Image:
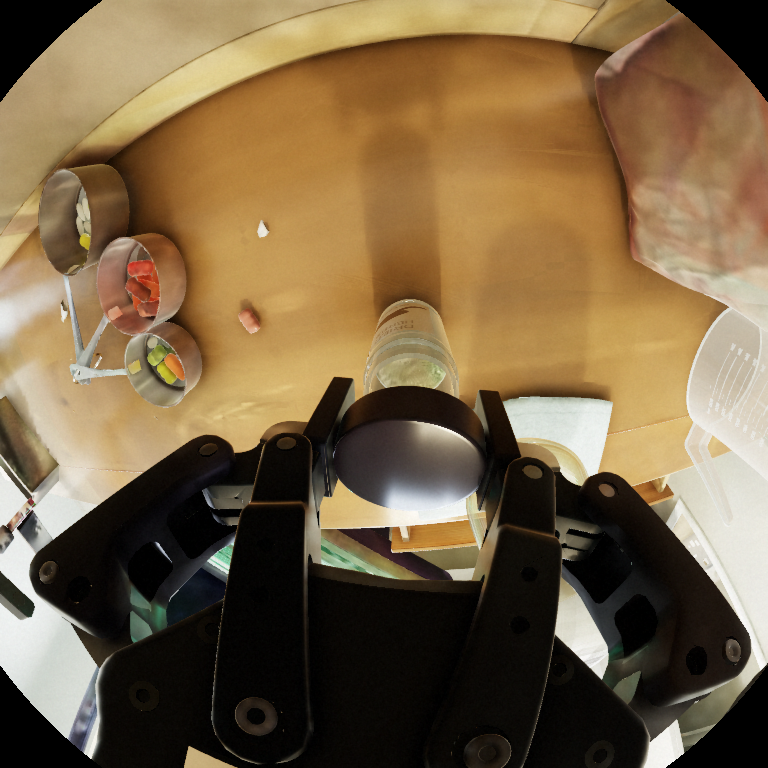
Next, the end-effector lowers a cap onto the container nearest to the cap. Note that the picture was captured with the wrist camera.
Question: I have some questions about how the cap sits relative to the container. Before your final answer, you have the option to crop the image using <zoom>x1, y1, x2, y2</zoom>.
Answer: <zoom>280, 260, 550, 530</zoom>
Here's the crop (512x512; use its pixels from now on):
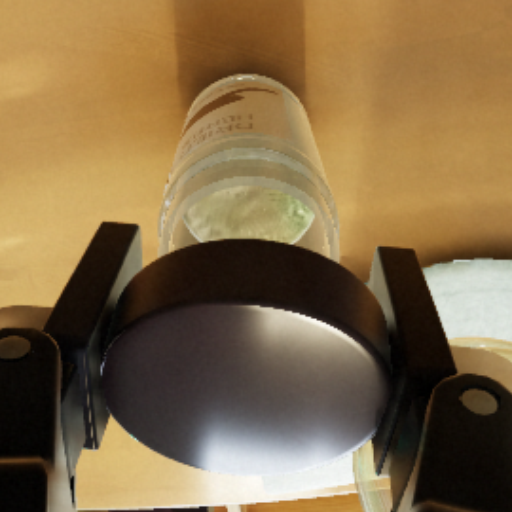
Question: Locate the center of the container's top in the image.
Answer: (248, 261)
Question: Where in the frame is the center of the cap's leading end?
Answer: (249, 344)
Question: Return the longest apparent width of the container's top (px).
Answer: 182 px
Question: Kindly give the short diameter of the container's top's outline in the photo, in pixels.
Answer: 156 px
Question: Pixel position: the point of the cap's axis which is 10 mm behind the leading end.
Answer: (244, 394)
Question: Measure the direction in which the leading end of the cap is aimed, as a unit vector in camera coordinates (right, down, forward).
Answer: [0.13, -0.62, 0.77]
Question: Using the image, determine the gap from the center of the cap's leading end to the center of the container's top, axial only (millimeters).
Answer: 34.2 mm
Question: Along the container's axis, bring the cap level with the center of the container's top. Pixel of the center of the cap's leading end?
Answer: (248, 243)
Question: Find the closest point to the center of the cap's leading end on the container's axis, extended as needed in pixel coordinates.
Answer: (249, 365)
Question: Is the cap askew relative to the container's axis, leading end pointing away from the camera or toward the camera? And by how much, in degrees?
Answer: Toward, 11°
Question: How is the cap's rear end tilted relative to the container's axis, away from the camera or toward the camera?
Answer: Away
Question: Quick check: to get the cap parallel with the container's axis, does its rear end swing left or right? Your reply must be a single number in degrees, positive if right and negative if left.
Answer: 4
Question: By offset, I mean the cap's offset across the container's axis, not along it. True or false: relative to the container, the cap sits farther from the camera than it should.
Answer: False
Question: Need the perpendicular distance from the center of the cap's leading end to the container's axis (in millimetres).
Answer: 4.3 mm
